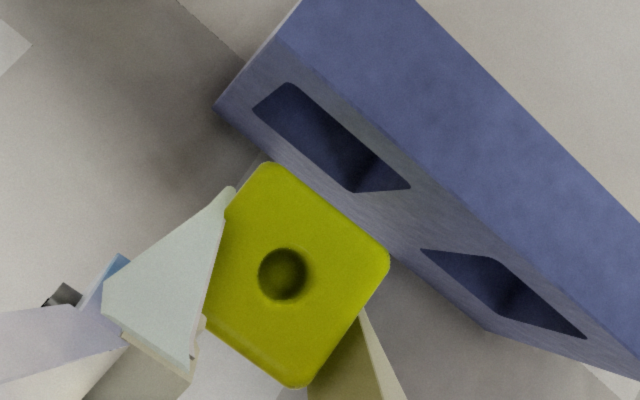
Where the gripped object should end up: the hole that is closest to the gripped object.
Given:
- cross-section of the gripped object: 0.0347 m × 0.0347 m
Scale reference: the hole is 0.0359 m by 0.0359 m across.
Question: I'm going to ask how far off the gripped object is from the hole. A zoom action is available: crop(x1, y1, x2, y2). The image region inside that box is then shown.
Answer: crop(190, 0, 570, 380)
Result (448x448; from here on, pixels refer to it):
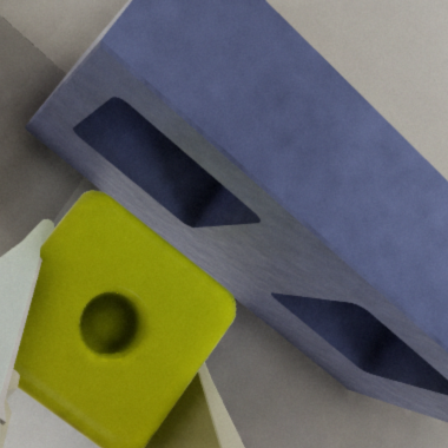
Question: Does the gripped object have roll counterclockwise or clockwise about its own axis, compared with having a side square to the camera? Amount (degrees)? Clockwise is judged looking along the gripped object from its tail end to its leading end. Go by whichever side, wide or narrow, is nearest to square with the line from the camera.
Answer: Clockwise, 8°
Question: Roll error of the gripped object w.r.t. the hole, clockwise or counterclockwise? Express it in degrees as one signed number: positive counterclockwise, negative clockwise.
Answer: 8
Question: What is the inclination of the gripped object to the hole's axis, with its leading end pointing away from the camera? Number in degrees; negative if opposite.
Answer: -1
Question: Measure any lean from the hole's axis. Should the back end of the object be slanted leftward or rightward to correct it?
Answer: It should be slanted rightward.
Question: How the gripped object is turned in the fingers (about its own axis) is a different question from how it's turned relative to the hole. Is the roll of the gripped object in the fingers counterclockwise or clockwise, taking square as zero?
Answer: Counterclockwise
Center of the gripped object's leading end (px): (151, 248)
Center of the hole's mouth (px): (159, 171)
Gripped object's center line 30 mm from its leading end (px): (57, 373)
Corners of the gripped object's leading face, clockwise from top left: (95, 180), (248, 302), (193, 298), (74, 205)
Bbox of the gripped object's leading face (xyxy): [74, 180, 248, 302]
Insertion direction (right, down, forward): [0.56, -0.80, 0.22]
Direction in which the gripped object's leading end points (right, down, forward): [0.59, -0.78, 0.19]
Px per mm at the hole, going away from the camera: 1.5
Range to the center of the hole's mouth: 13.2 cm
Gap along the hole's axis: 14 mm
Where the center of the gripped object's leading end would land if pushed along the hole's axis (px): (190, 193)
